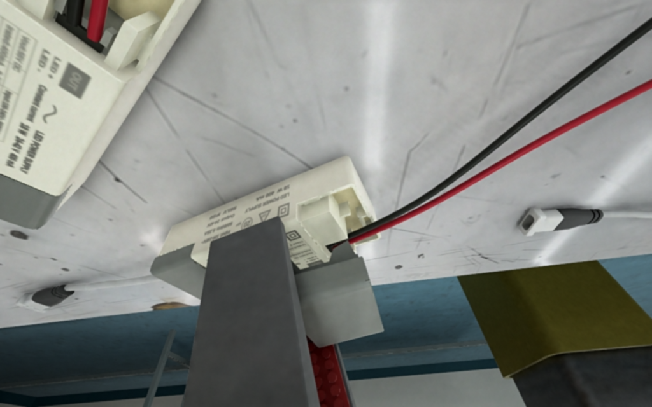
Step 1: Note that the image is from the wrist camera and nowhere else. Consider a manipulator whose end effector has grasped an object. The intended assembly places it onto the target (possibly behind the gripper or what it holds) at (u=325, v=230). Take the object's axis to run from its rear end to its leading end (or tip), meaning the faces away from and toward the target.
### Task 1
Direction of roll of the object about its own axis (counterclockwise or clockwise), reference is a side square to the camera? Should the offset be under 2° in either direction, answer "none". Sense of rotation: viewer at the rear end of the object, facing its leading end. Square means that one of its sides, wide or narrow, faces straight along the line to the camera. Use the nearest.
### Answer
counterclockwise
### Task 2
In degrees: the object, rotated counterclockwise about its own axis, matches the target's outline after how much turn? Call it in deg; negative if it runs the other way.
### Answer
11
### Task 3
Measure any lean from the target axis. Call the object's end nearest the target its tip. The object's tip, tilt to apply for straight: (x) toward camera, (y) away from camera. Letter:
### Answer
x
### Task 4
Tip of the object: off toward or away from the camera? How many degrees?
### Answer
Away, 2°
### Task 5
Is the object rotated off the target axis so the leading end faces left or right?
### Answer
left
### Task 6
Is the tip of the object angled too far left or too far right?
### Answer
Too far left
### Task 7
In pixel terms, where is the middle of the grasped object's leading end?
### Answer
(328, 275)
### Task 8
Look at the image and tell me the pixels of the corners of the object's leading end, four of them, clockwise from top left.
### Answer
(281, 257), (347, 238), (364, 289), (313, 303)
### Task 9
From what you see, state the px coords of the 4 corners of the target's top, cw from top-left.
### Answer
(300, 221), (329, 210), (348, 238), (322, 247)
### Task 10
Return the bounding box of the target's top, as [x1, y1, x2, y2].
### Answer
[300, 210, 348, 247]
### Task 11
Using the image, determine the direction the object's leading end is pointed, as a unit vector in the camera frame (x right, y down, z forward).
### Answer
[-0.15, -0.68, 0.72]
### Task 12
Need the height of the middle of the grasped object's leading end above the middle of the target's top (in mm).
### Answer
20.4 mm
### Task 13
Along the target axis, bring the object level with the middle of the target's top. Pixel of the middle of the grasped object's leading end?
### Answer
(325, 231)
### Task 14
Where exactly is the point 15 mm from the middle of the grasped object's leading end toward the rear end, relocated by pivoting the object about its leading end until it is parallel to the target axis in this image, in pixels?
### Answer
(331, 317)
